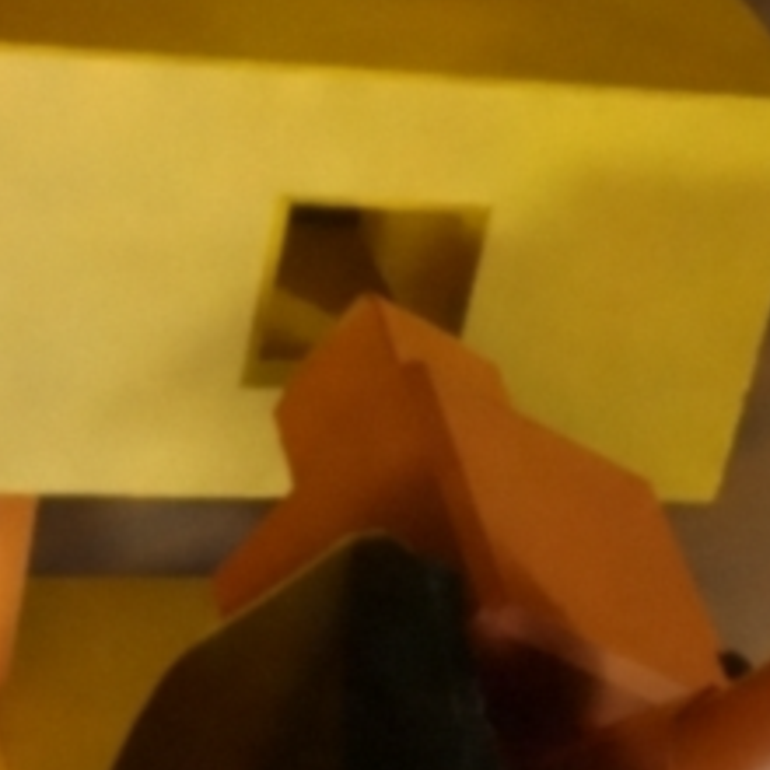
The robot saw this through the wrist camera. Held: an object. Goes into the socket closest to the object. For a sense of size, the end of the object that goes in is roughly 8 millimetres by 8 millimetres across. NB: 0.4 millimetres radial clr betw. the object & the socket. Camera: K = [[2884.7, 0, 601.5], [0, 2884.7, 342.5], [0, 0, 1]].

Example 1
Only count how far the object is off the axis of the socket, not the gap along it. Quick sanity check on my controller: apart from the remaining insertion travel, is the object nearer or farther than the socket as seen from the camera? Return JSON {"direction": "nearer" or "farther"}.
{"direction": "farther"}
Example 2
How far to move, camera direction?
1.5 mm toward the camera.
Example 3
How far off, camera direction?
1.5 mm too far from the camera.
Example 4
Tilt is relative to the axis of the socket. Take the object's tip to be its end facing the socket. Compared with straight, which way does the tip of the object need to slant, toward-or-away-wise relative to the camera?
Away from the camera
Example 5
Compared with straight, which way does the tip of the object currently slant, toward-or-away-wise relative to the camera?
Toward the camera
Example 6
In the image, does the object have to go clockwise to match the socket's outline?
No.
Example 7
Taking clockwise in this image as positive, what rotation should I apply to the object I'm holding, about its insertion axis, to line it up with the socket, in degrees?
-26°
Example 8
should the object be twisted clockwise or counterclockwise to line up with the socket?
counterclockwise
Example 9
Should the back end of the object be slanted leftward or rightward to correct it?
It should be slanted rightward.
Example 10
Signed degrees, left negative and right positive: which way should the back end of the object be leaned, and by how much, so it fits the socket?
+5°
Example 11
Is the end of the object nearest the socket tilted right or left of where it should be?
right
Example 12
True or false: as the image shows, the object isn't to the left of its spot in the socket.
False
